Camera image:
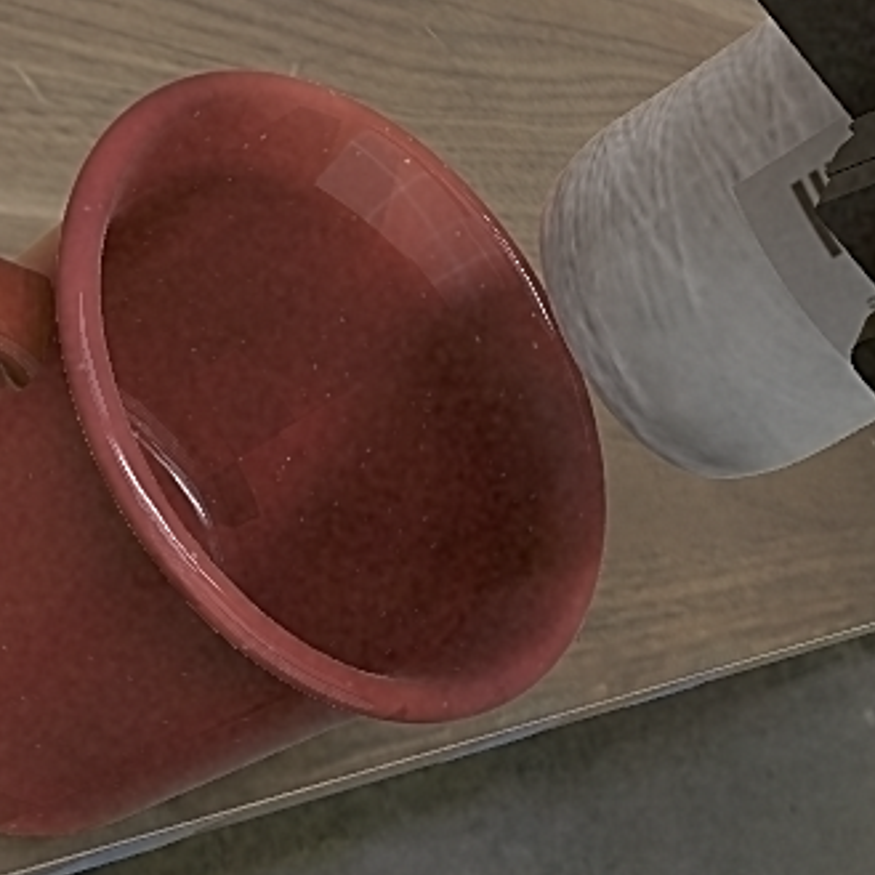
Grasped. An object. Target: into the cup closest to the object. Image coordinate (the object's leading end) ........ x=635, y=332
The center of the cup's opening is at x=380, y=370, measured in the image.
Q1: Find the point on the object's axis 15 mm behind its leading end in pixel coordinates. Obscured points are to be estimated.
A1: x=725, y=279
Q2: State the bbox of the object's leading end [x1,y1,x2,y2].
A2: [529, 194, 730, 476]
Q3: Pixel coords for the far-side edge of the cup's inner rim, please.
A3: x=536, y=289
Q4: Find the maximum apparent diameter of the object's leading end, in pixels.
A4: 316 px
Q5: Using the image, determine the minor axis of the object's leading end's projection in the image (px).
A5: 141 px
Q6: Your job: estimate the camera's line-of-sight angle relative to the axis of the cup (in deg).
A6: 51.3°
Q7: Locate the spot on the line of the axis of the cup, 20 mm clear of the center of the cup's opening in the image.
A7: x=487, y=307
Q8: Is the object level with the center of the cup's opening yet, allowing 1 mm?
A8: No
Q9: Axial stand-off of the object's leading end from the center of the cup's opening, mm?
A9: 31.6 mm
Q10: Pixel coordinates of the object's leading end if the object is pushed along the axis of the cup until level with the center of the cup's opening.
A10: x=465, y=425
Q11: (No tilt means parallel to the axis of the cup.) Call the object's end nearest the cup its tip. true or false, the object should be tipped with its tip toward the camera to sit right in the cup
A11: false
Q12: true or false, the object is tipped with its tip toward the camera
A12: true
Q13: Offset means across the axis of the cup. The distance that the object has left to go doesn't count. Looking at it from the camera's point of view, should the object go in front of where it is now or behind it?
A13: front
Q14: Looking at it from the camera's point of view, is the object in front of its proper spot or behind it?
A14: behind
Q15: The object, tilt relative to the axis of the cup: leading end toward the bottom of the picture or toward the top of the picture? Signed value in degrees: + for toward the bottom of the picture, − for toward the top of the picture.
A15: 1.3
